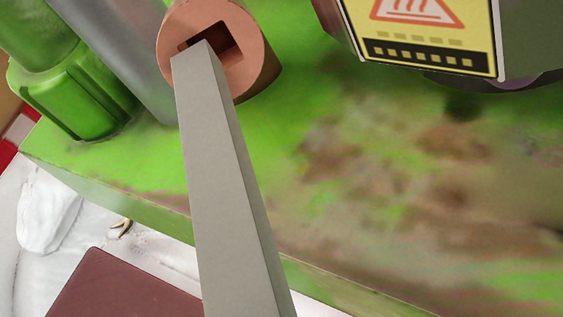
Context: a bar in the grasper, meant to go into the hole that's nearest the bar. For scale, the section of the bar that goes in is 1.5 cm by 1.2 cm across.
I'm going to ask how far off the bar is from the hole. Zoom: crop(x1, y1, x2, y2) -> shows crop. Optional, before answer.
crop(100, 0, 270, 170)
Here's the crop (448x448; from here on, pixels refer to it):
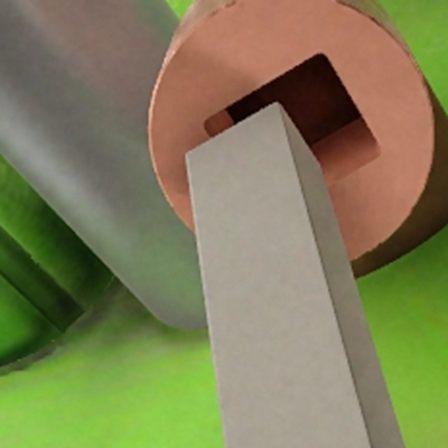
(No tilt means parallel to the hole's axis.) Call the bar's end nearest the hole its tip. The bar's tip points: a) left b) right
a
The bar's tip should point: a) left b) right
b
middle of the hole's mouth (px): (293, 138)
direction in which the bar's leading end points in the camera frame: [-0.22, -0.58, 0.79]
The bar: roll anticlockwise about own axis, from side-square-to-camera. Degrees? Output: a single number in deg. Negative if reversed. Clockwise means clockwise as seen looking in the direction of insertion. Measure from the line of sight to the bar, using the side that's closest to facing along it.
20.3
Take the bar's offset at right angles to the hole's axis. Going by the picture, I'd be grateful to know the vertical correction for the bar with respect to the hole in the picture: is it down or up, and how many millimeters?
Up, 2.3 mm
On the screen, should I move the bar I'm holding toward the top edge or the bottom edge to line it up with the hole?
top
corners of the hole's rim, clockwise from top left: (200, 122), (323, 50), (384, 153), (265, 223)
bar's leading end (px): (253, 159)
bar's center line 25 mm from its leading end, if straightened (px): (251, 209)
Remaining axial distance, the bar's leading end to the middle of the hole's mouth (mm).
Unclear from nearly end-on: about 0 to 9 mm. A side view would help.
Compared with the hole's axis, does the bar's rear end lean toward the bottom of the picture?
yes
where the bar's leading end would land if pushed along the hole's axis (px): (253, 155)
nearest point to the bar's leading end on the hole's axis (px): (293, 142)
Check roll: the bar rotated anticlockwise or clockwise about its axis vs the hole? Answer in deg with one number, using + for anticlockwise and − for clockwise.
-0.2
